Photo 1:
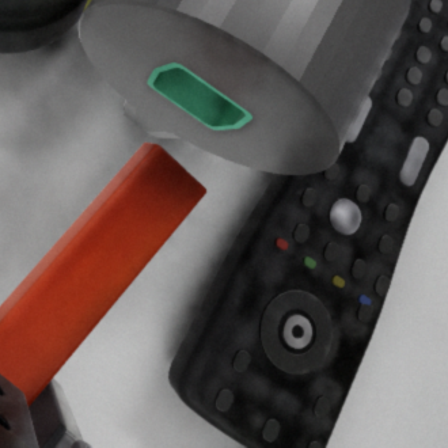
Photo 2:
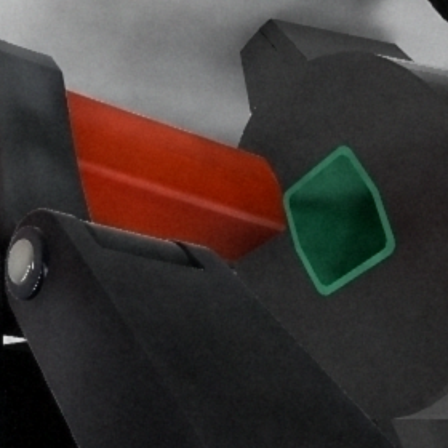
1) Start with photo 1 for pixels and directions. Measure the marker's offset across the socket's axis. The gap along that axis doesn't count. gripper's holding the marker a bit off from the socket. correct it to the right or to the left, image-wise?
to the left

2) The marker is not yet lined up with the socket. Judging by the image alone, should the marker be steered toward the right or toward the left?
Toward the left

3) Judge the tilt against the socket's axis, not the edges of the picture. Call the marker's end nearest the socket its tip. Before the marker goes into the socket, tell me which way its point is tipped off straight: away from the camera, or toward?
Toward

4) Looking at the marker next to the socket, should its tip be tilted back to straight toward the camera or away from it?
Its tip should be tilted back away from the camera.

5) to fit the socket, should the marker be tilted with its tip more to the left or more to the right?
left

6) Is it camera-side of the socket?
No.

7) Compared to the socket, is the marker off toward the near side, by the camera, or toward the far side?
Toward the far side, 4.2 mm.

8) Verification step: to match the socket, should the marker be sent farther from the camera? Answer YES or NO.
NO
